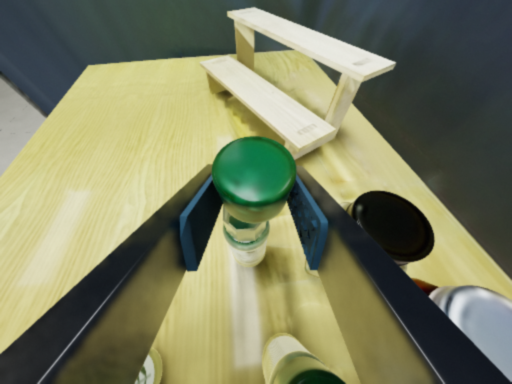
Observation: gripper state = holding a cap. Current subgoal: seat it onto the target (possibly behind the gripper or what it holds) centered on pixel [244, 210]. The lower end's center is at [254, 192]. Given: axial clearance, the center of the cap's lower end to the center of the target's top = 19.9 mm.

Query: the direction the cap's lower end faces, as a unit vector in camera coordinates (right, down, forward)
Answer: [0.00, 0.47, 0.88]
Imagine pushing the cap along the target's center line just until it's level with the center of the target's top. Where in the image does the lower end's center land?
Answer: [254, 209]
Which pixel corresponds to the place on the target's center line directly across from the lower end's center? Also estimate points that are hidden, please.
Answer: [242, 192]
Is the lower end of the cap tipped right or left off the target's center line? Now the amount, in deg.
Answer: right, 0.6 deg
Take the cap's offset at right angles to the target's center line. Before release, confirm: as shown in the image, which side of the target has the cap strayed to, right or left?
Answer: Right
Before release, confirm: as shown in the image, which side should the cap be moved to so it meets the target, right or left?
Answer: Left
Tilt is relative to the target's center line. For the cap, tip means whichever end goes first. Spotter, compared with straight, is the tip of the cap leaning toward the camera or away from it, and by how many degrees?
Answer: Away from the camera, 4.8°
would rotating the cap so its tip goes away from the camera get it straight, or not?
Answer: no
